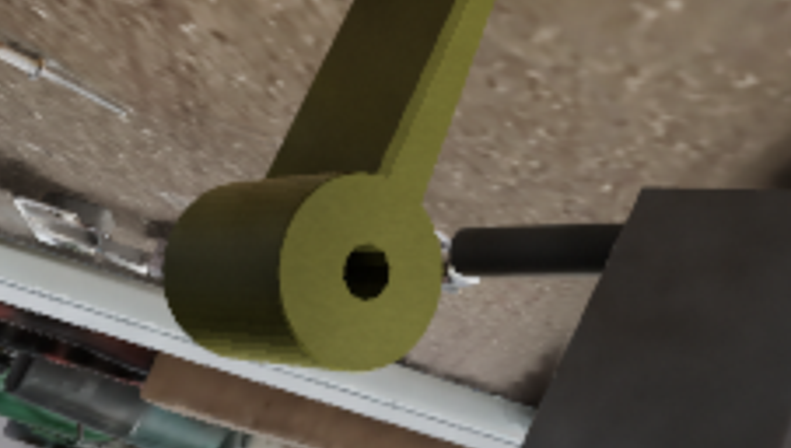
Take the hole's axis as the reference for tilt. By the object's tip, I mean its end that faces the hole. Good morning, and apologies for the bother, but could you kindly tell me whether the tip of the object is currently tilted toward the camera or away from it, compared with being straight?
Toward
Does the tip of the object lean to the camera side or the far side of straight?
It leans to the camera side, by 8°.
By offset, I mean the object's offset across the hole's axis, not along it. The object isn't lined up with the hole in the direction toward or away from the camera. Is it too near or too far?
Too near
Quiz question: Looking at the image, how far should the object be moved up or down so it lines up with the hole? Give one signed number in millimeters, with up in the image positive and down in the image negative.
-2 mm
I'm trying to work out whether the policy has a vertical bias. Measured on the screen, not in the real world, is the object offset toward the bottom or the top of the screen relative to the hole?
Top
